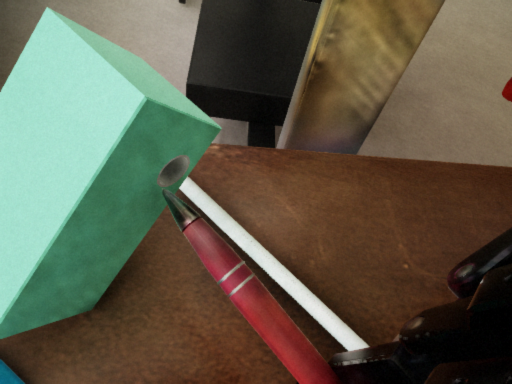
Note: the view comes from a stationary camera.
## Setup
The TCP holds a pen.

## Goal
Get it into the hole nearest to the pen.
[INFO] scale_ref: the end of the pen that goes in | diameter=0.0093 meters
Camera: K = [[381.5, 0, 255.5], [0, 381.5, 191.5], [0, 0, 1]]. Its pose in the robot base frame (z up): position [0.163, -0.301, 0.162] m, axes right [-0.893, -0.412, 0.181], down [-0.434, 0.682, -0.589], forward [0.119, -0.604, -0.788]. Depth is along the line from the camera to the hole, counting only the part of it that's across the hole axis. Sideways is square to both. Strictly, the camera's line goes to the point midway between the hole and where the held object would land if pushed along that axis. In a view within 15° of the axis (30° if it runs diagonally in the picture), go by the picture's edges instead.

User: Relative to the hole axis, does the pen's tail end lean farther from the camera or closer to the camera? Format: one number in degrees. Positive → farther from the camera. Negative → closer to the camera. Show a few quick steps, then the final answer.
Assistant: If it were straight, the pen would be seen about 61° from end-on
It's seen about 72° from end-on
Its tail end leans 72 - 61 = 11° farther from the camera, so its leading end points closer to the camera
=> 11

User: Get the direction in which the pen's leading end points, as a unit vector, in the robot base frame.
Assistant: [0.92, -0.33, 0.21]

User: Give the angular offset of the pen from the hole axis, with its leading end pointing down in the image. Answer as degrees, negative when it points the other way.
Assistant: -5

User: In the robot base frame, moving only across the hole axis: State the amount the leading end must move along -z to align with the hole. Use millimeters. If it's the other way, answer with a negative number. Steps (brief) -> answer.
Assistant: Move down in the image ≈ -6.9 mm, along [0.30, 0.85, -0.43]
Move farther from the camera ≈ -2.3 mm, along [-0.14, -0.41, -0.90]
z: -6.9 × -0.43 + -2.3 × -0.9 = 5.0 mm
=> -5.0

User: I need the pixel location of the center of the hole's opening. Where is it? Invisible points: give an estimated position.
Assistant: (173, 171)

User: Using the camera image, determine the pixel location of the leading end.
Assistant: (161, 187)

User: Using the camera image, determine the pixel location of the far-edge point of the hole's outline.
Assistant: (179, 177)

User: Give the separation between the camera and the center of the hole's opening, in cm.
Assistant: 13.3 cm

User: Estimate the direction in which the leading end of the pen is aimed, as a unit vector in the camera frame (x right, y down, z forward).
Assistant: [-0.65, -0.75, 0.15]

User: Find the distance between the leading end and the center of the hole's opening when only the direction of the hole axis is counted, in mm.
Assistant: 0.1 mm

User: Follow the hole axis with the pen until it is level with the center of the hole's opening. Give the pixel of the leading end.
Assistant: (161, 187)

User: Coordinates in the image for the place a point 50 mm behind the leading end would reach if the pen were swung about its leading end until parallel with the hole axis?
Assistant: (265, 293)

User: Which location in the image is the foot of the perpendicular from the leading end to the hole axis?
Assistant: (174, 171)

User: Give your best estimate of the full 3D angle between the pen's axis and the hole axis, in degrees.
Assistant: 12°
